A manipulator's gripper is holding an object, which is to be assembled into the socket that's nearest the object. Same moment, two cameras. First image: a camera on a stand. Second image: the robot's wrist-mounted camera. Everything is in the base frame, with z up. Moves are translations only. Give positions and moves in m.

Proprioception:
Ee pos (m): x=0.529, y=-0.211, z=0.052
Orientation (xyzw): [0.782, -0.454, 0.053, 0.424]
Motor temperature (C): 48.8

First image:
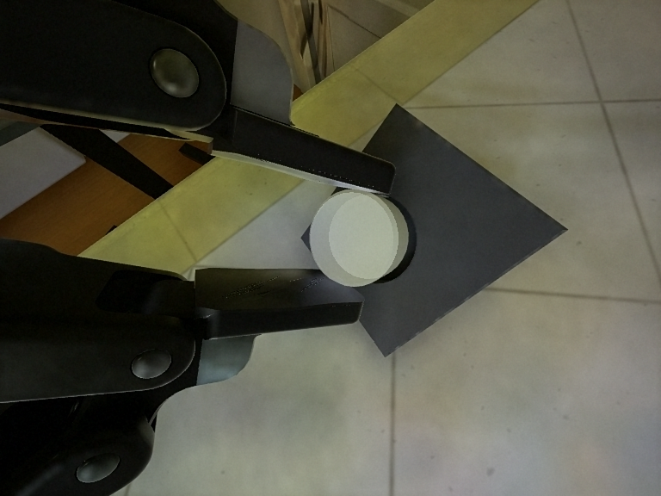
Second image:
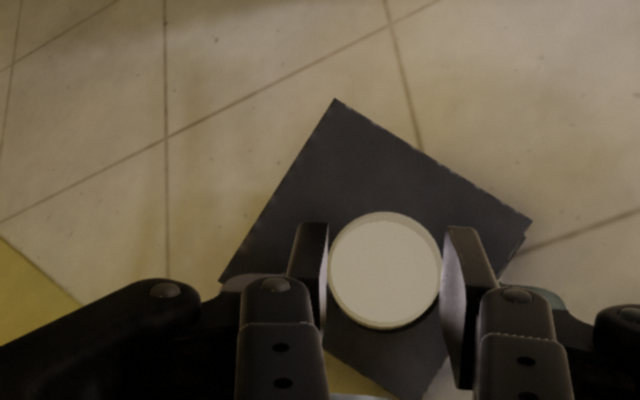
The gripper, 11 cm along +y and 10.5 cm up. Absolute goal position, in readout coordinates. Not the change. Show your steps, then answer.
Now at x=0.529, y=-0.211, z=0.052
Move by x=0.000, y=0.110, z=0.105
x: 0.529 + 0.000 = 0.529
y: -0.211 + 0.110 = -0.101
z: 0.052 + 0.105 = 0.157
=> x=0.529, y=-0.101, z=0.157
